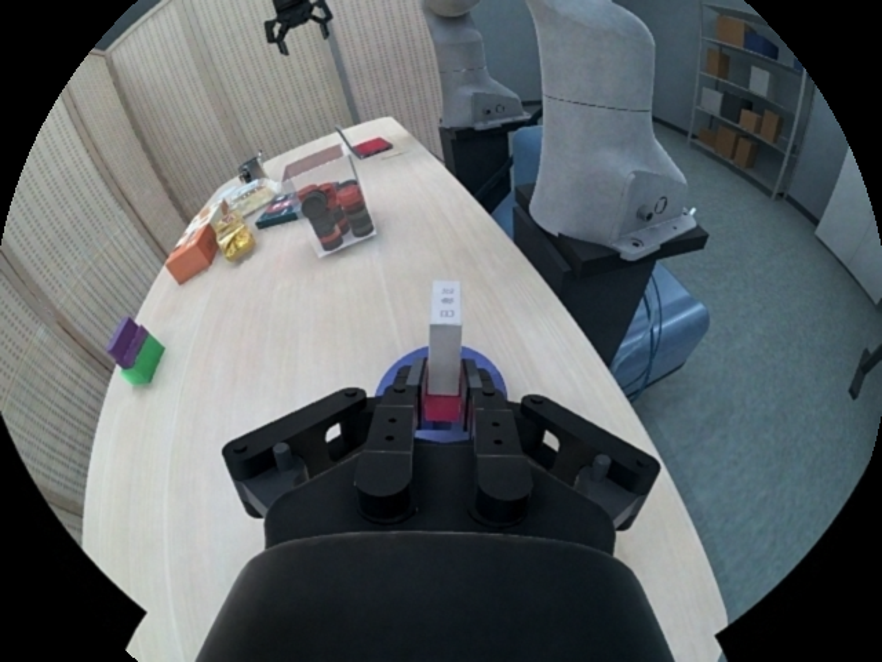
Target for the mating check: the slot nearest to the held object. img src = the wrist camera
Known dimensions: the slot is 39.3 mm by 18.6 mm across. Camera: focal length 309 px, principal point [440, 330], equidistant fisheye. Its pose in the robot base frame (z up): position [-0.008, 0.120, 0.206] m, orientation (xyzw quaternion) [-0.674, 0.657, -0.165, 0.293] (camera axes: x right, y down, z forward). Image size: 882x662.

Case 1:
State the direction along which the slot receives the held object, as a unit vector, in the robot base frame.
[0.00, 0.00, -1.00]
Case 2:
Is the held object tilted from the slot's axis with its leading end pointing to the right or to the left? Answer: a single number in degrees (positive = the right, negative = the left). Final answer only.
-13
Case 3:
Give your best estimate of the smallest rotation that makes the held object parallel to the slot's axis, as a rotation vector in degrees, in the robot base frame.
[-9, -12, 0]
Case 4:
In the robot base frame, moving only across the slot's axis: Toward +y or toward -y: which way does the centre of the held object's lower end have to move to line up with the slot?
+y
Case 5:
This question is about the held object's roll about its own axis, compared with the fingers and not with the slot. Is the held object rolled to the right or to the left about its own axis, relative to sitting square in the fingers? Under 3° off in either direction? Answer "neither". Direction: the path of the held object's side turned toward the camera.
neither
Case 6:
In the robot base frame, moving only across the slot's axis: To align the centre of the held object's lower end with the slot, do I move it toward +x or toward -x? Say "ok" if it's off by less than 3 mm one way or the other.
ok
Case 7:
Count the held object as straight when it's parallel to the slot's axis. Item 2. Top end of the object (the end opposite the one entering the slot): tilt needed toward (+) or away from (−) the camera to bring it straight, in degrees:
8°
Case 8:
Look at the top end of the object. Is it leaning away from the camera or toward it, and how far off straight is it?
Away from the camera, 8 degrees
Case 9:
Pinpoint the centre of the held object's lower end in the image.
[442, 393]
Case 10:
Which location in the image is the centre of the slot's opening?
[437, 399]
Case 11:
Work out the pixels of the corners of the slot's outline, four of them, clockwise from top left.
[426, 371], [455, 371], [451, 430], [419, 429]
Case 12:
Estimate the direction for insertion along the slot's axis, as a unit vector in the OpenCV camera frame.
[0.16, 0.61, 0.77]
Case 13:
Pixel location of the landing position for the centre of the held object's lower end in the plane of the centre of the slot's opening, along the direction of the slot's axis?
[444, 399]
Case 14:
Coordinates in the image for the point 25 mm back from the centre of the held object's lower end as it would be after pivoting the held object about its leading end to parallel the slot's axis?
[435, 371]
